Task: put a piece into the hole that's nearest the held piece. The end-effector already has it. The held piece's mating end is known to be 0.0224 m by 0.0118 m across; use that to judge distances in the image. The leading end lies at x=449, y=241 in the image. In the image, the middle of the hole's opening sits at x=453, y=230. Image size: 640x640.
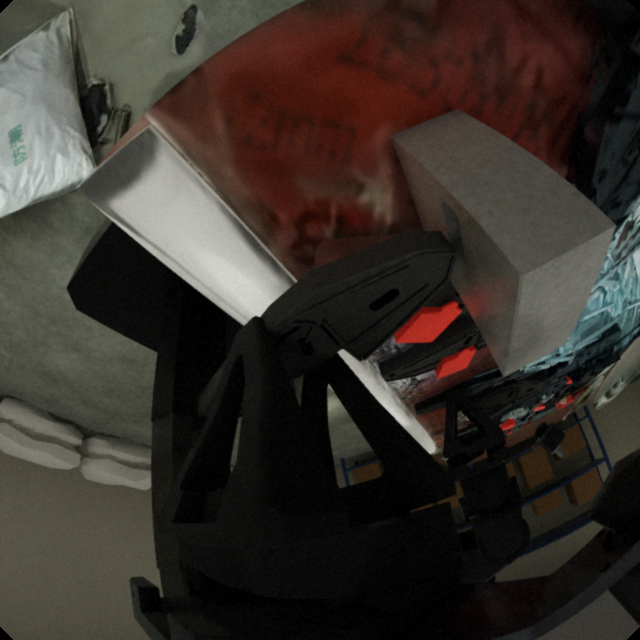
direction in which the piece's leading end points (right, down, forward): [0.72, -0.54, -0.44]
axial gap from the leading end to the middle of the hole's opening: 2.9 mm
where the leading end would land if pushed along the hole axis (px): x=457, y=238
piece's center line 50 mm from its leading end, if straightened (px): x=315, y=306
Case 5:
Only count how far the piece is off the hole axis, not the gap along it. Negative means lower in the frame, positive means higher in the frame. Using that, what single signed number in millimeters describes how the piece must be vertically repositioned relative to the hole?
+2.8 mm
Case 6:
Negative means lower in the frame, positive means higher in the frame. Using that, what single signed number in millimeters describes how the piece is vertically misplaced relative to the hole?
-2.8 mm
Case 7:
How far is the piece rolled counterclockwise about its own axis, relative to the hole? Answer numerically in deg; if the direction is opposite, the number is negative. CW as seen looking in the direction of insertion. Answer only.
+2
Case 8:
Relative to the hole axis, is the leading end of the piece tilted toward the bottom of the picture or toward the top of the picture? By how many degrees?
up, 11°
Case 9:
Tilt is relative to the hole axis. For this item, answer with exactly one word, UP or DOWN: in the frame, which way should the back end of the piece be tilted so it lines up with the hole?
UP
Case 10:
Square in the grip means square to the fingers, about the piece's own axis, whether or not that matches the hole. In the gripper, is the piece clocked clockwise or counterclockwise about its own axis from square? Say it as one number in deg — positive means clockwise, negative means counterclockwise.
-1
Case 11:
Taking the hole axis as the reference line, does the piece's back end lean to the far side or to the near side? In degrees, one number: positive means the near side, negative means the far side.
-10
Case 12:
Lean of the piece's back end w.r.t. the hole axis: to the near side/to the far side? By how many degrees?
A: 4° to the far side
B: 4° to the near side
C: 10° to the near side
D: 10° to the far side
D
